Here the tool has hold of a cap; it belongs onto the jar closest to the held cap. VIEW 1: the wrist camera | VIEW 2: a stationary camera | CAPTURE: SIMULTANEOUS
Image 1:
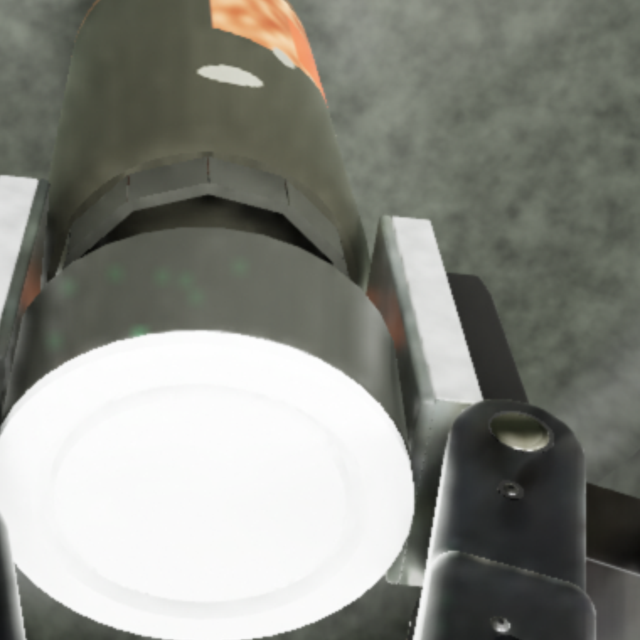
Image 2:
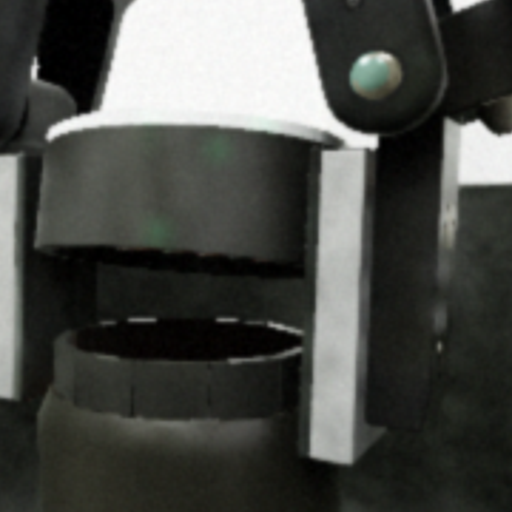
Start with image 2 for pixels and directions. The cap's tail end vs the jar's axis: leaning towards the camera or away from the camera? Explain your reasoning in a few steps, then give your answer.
If it were straight, the cap would be seen about 85° from end-on
It's seen about 94° from end-on
Its tail end leans 94 - 85 = 9° away from the camera, so its leading end points towards the camera
Answer: Away
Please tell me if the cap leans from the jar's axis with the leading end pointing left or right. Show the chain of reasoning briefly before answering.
Leading end at [183, 264]
10 mm back along its center line: [189, 192]
If it were straight, that would be at [181, 191]
The difference has a component of 7.6 px right
At about 7.39 px/mm, that's 7.6 / 7.39 = 1.0 mm
Its tail end leans asin(1.0 / 10) = 6° that way, so its leading end points left
Answer: Left
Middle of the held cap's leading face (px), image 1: [203, 379]
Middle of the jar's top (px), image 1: [203, 325]
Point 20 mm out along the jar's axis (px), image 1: [208, 433]
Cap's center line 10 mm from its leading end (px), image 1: [201, 451]
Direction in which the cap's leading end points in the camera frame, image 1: [0.03, -0.48, 0.87]
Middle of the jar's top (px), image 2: [181, 337]
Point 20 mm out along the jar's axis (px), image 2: [179, 194]
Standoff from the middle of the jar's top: 10.3 mm
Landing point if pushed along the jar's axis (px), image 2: [184, 337]
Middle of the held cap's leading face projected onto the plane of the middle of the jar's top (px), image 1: [200, 326]
